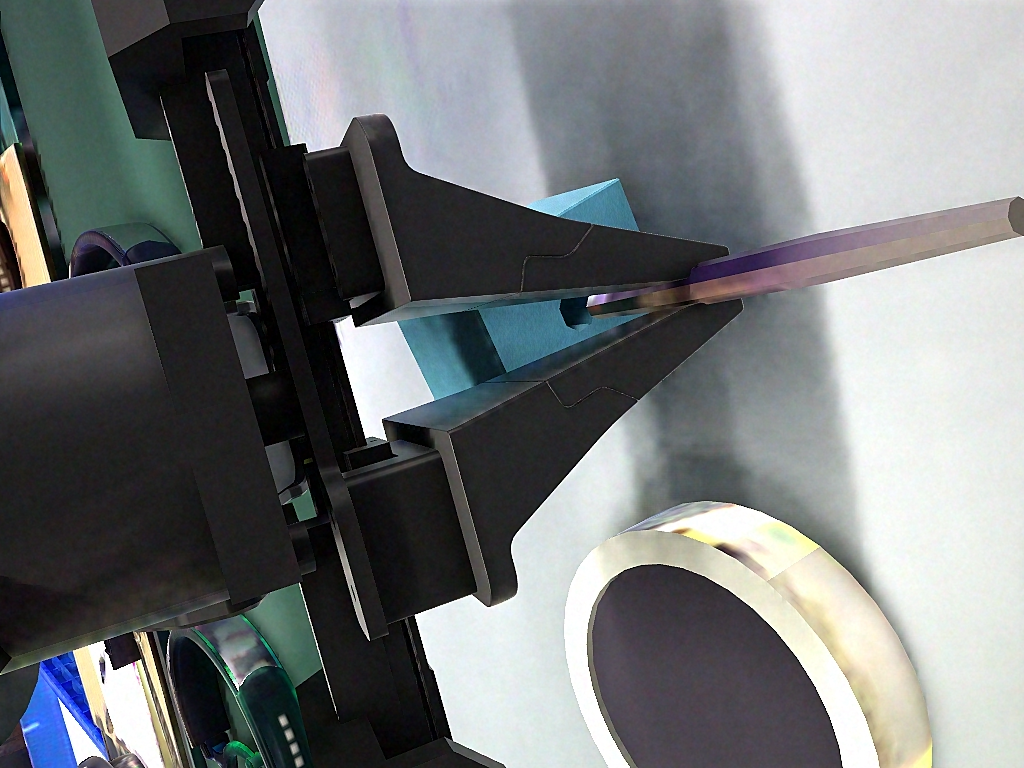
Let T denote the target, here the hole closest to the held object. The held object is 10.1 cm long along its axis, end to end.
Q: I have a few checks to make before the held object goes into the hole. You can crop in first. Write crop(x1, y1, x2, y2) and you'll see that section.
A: crop(490, 180, 700, 390)
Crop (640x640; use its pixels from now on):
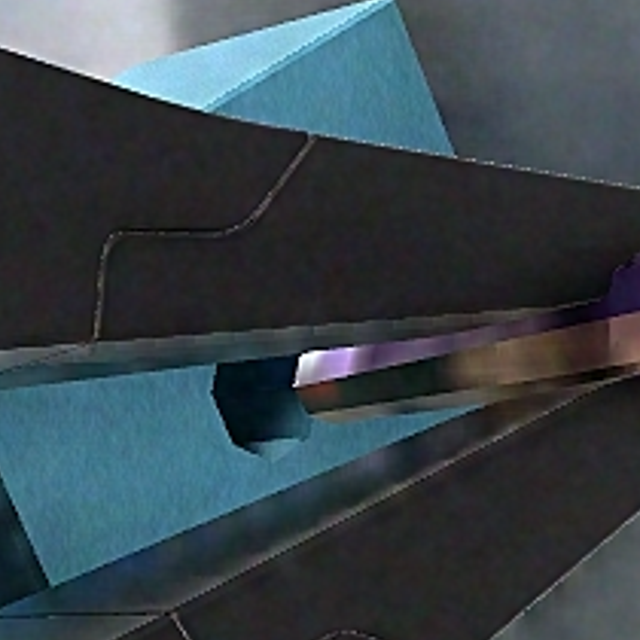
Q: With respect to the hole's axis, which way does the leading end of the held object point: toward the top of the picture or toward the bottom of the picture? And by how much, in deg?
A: Down, 2 degrees
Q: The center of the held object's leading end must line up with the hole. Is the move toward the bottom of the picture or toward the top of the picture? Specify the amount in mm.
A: Up, 0.2 mm
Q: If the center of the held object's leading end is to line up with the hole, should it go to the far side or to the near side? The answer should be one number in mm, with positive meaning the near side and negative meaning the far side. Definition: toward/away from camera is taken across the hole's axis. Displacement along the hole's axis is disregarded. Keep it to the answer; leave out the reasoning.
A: -0.2
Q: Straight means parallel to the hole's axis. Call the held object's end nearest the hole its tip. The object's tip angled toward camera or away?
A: away
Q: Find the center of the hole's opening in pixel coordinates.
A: x=266, y=388
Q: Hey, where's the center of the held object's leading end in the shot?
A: x=328, y=383
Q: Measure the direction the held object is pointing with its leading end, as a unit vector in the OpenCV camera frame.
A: [-0.44, 0.03, 0.90]
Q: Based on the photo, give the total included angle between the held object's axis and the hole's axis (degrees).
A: 13 degrees
